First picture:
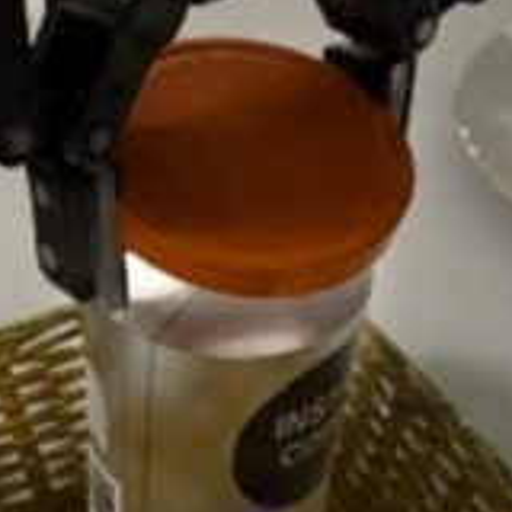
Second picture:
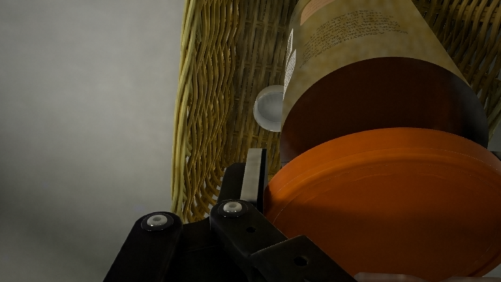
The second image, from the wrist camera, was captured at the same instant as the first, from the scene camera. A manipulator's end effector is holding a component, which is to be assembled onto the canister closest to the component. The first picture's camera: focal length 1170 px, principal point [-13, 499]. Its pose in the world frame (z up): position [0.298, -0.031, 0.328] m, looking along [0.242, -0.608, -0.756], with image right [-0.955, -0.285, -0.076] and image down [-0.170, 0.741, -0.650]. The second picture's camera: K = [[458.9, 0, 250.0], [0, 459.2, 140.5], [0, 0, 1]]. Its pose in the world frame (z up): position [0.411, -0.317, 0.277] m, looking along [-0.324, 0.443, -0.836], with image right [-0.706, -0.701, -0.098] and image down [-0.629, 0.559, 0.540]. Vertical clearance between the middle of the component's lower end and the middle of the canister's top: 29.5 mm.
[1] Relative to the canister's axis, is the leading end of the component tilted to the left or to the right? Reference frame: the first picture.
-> left

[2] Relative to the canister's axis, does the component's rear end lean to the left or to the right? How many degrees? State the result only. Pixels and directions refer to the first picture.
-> right, 9.6 degrees

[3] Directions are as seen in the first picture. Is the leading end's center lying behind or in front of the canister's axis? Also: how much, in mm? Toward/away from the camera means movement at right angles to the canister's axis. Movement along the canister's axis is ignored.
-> in front, 6 mm

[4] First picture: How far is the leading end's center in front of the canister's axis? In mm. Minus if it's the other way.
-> 6

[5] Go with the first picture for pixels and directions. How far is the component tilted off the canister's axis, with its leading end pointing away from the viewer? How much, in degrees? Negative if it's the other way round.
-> 6.7

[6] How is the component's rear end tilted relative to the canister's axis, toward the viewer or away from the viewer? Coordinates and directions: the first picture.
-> toward
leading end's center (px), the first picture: [237, 176]
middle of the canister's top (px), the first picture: [227, 261]
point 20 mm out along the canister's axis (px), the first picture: [233, 194]
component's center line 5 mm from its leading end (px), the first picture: [243, 159]
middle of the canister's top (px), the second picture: [380, 151]
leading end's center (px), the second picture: [379, 217]
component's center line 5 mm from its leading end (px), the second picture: [382, 230]
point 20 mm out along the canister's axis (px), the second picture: [389, 186]
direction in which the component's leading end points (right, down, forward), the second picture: [0.04, -0.69, 0.72]
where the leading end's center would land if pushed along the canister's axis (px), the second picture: [368, 162]
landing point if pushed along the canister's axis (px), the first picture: [227, 276]
